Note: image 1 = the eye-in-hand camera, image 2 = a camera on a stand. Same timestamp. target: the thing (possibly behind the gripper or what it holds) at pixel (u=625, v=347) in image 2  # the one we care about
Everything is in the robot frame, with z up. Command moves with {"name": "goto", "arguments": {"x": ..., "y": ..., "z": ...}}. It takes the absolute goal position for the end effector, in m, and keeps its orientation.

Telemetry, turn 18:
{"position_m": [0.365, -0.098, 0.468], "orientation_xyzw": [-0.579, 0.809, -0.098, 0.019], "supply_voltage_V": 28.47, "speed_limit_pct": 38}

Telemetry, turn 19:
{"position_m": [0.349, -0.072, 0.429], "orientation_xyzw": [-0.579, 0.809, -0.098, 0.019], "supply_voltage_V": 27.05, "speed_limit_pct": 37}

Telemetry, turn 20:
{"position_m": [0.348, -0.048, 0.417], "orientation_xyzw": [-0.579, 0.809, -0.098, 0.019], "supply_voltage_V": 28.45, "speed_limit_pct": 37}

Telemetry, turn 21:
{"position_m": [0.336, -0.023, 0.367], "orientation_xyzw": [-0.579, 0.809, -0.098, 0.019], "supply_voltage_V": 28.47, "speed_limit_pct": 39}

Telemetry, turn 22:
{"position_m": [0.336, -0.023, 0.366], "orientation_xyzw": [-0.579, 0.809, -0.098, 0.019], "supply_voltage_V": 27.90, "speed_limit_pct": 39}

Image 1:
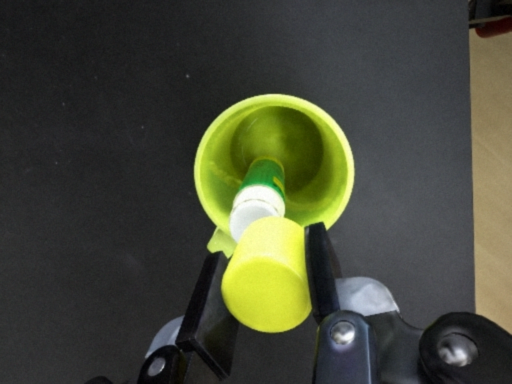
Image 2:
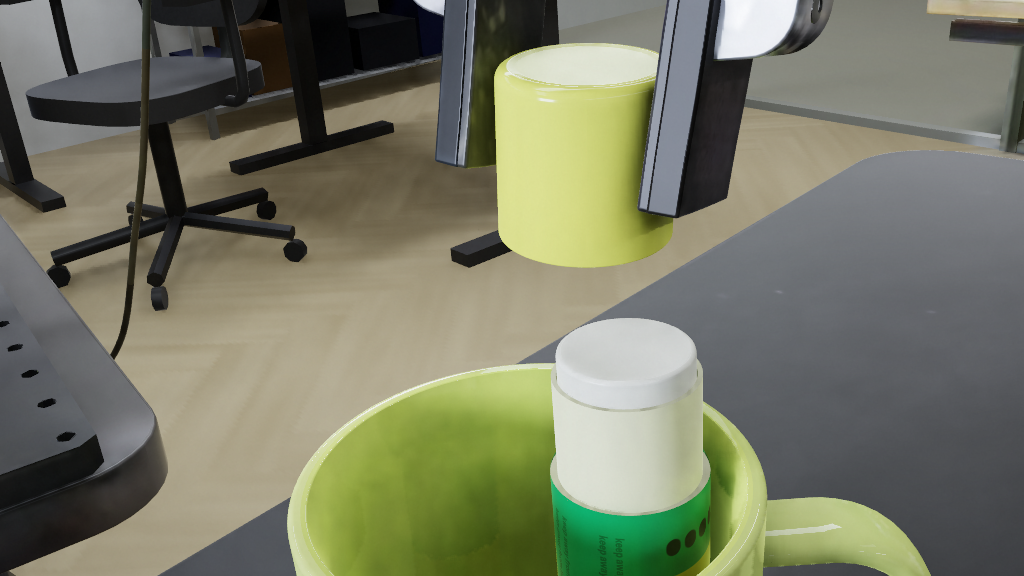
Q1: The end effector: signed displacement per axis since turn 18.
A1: [-0.029, 0.075, -0.102]
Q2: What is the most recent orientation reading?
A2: [-0.579, 0.809, -0.098, 0.019]
